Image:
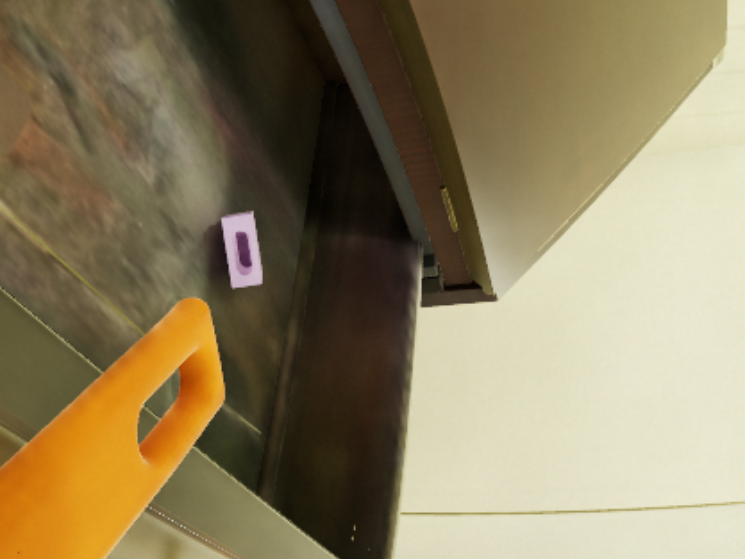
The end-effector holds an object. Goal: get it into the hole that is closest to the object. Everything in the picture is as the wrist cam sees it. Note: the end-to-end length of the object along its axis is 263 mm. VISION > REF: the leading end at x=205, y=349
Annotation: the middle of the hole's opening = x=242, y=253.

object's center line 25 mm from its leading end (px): x=150, y=414
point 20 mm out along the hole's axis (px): x=240, y=257
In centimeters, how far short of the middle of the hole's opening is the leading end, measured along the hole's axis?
Can't tell exactly when looking along the axis: about 21.30 to 24.80 cm. A side view would settle it.
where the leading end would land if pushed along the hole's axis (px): x=244, y=251
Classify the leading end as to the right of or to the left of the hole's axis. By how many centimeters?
0.10 cm right
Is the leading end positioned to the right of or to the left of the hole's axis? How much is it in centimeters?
0.10 cm right
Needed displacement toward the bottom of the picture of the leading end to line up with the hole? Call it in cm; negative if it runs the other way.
0.12
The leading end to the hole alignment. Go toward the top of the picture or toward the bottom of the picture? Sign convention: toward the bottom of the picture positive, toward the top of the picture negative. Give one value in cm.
0.12
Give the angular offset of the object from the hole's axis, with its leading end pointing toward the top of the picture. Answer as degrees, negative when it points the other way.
11.2
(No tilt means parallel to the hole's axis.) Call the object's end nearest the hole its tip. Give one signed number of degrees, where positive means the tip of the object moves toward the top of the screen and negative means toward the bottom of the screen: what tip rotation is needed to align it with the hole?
-11.2
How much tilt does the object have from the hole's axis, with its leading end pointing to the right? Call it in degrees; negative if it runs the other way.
14.0
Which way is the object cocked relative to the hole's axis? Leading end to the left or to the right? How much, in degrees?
14.0° right
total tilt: 18.0°
